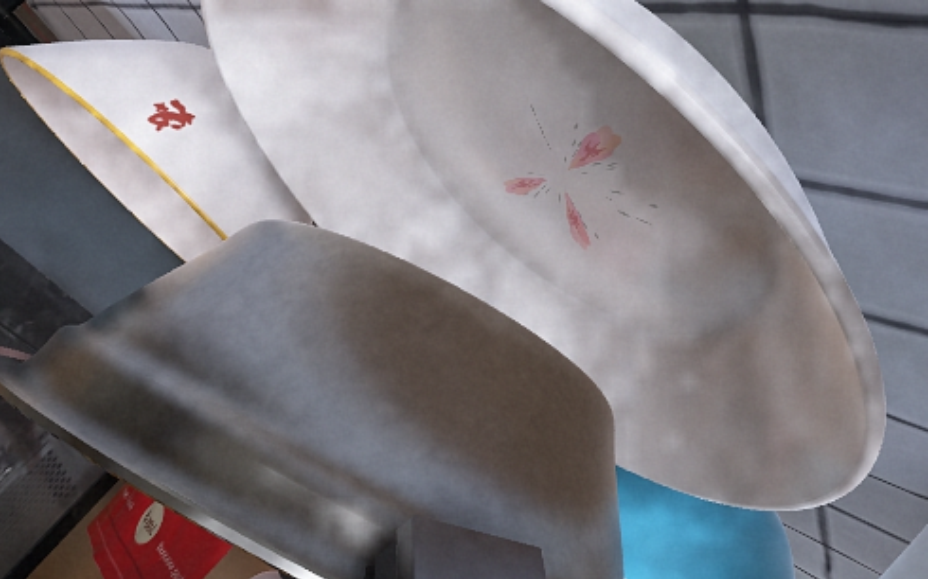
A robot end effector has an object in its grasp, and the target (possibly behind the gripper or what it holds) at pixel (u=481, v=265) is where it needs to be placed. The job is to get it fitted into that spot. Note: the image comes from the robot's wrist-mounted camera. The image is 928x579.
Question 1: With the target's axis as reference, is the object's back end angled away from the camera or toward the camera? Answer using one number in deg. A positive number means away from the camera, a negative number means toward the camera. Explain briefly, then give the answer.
If it were straight, the object would be seen about 75° from end-on
It's seen about 79° from end-on
Its back end leans 79 - 75 = 4° away from the camera, so its leading end points toward the camera
Answer: +4
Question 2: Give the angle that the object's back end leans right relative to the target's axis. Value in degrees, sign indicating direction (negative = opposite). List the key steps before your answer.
Leading end at (429, 325)
50 mm back along its center line: (334, 503)
If it were straight, that would be at (296, 477)
The difference has a component of 46.7 px right
At about 4.15 px/mm, that's 46.7 / 4.15 = 11.3 mm
Its back end leans asin(11.3 / 50) = 13° that way, so its leading end points left
Answer: +13
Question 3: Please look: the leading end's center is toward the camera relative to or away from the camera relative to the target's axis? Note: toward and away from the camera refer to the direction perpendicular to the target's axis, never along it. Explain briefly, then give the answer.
Leading end at (429, 325), target at (481, 265)
Gap along the axis ≈ 18.2 mm
Pushed straight in, it lands at (473, 275)
Its miss has a component of 12.3 px away from the camera
Scale that way ≈ 1.34 px/mm
Offset = 12.3 / 1.34 = 9.2 mm
Answer: Away
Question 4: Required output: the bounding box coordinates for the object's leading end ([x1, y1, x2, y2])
[255, 214, 613, 417]
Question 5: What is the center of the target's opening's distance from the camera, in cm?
18.6 cm
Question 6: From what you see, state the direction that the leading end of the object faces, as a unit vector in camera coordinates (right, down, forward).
[0.46, -0.86, 0.23]
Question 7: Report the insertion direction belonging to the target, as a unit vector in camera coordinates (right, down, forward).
[0.63, -0.72, 0.29]
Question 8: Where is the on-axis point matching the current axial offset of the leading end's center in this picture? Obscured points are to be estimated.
(435, 317)
